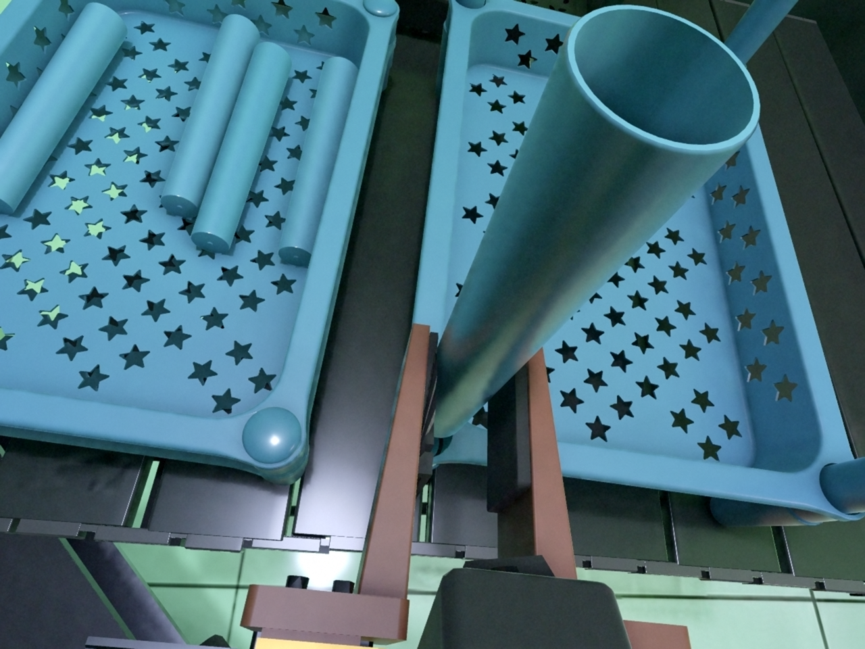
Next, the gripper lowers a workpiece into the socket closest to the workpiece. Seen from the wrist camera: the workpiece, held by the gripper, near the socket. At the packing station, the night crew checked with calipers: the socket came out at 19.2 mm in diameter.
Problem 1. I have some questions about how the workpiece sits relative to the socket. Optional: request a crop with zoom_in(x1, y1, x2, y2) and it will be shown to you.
zoom_in(300, 270, 500, 470)
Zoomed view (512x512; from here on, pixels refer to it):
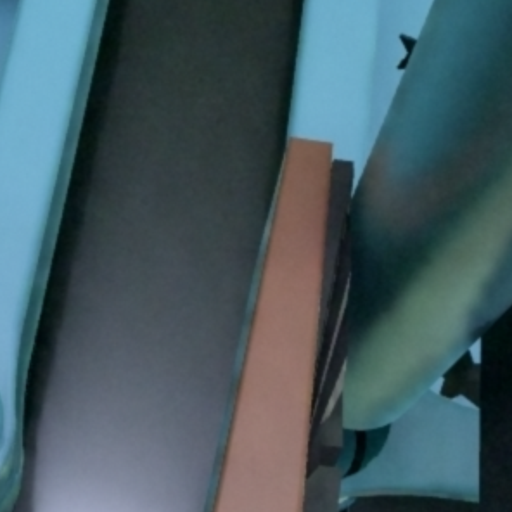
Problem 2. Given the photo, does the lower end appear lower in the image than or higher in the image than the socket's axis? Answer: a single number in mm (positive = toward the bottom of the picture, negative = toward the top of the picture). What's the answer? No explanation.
-2.5
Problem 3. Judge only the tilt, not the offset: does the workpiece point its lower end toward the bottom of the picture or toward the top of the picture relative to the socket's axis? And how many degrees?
Up, 1 deg
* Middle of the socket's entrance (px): (322, 408)
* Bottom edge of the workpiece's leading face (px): (355, 432)
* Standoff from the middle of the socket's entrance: 13.1 mm
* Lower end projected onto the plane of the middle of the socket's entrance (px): (338, 391)
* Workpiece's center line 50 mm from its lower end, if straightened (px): (451, 216)
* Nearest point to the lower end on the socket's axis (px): (338, 382)
